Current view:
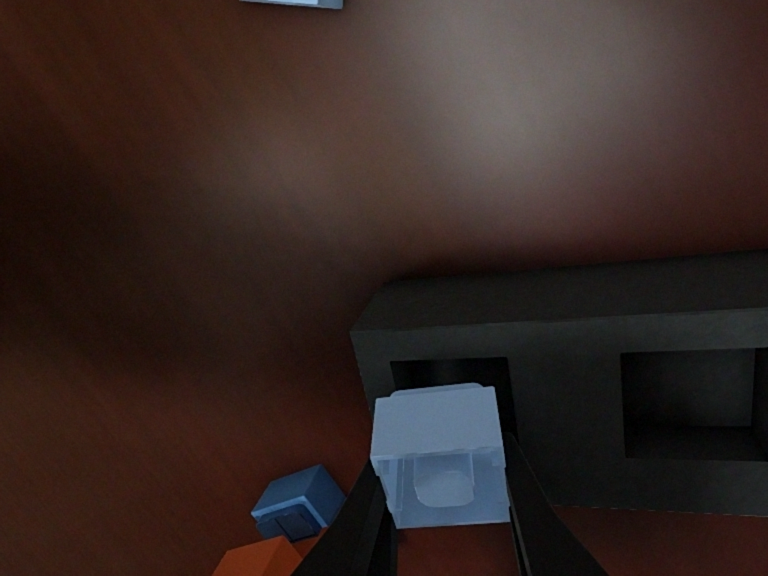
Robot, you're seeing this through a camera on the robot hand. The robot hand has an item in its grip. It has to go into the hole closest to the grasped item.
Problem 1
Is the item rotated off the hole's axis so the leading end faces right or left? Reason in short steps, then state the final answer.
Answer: Leading end at [442, 417]
20 mm back along its center line: [444, 477]
If it were straight, that would be at [428, 465]
The difference has a component of 18.4 px right
At about 3.95 px/mm, that's 18.4 / 3.95 = 4.7 mm
Its back end leans asin(4.7 / 20) = 14° that way, so its leading end points left
=> Left
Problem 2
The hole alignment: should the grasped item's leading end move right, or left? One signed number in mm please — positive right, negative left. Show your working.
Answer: Leading end at [442, 417], hole at [455, 408]
Gap along the axis ≈ 4.6 mm
Pushed straight in, it lands at [444, 407]
Its miss has a component of 10.4 px left
Scale that way ≈ 3.43 px/mm
Offset = 10.4 / 3.43 = 3.0 mm
=> 3.0
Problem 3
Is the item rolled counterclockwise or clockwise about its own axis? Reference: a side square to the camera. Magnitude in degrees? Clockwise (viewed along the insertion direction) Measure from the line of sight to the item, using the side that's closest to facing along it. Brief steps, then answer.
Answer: Across its leading end, its midline runs from [397, 421] to [488, 412]
Square to the camera, that would run from [396, 417] to [488, 416]
So it's rolled about 7° counterclockwise
=> Counterclockwise, 7°
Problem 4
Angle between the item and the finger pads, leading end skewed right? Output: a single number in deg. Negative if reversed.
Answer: 0
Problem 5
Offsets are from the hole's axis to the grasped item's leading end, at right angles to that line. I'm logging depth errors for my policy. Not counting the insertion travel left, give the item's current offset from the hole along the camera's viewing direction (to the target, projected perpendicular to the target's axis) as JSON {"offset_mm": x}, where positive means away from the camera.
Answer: {"offset_mm": 0.9}
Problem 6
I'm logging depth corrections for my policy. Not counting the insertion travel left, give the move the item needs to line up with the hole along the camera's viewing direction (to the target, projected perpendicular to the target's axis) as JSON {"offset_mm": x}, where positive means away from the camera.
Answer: {"offset_mm": -0.9}
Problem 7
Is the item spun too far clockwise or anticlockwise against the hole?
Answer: clockwise
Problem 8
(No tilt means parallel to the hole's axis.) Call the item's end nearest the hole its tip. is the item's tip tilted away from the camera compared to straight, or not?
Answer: no
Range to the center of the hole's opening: 16.1 cm
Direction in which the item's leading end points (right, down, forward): [0.06, -0.58, 0.81]
